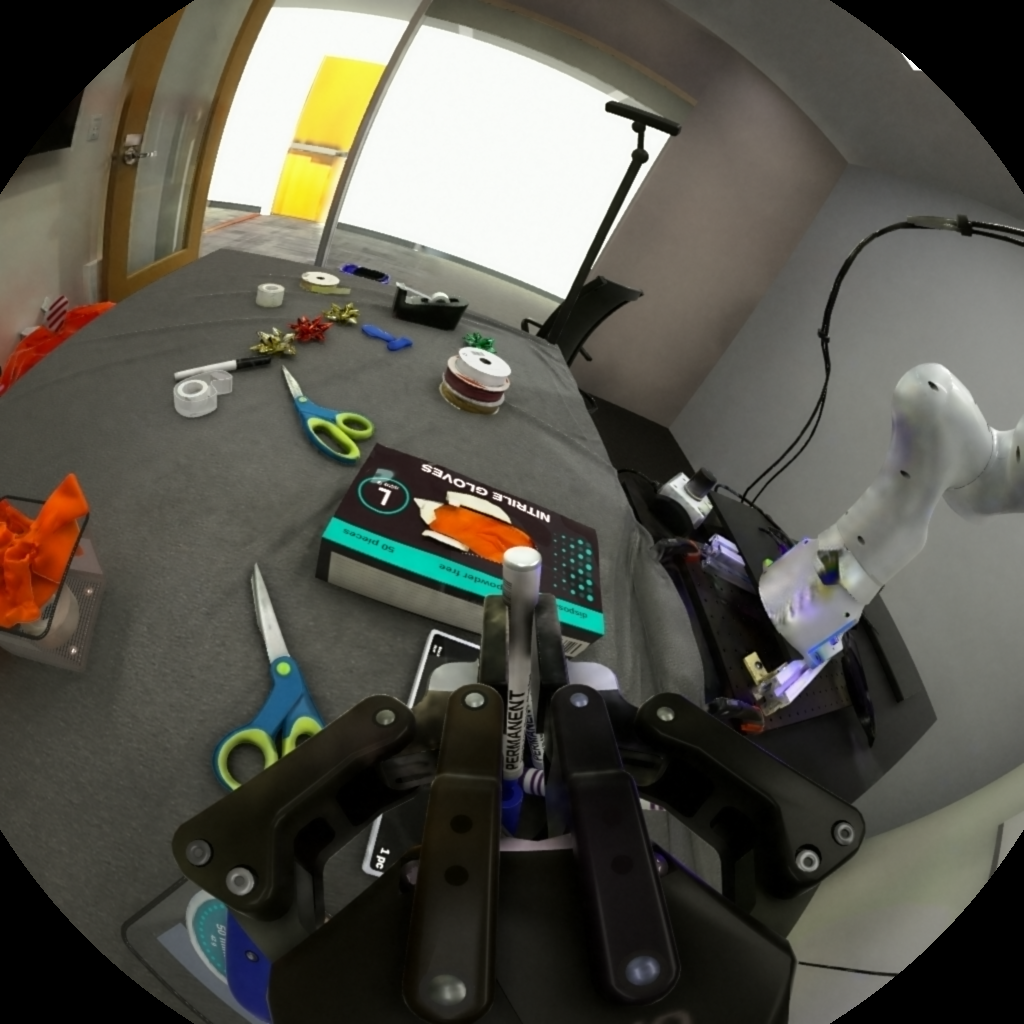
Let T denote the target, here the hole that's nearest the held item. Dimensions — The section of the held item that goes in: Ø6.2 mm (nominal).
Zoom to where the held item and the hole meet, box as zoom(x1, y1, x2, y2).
zoom(460, 750, 560, 850)
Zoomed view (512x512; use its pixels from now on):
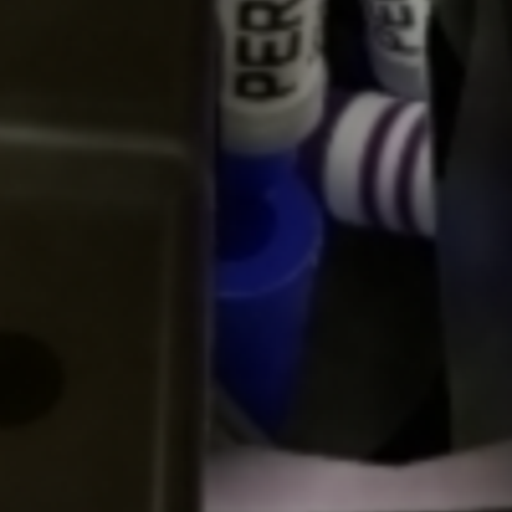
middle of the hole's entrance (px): [227, 221]
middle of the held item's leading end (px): [248, 200]
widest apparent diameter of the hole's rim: 95 px
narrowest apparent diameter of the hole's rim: 75 px
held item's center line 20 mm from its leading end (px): [254, 111]
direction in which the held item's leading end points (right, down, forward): [-0.03, 0.89, 0.45]
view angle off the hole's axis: 31 degrees
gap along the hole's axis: 8.1 mm
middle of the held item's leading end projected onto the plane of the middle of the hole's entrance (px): [245, 238]
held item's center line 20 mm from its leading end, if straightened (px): [257, 94]
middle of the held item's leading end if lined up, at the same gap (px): [230, 182]
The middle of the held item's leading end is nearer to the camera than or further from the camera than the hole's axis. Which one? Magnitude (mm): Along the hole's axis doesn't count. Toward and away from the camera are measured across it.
nearer, 2.0 mm
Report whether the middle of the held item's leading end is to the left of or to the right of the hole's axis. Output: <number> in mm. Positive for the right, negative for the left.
2.0
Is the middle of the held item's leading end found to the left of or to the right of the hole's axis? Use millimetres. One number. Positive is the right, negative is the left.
2.0
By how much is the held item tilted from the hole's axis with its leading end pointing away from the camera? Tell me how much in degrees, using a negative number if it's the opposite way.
6
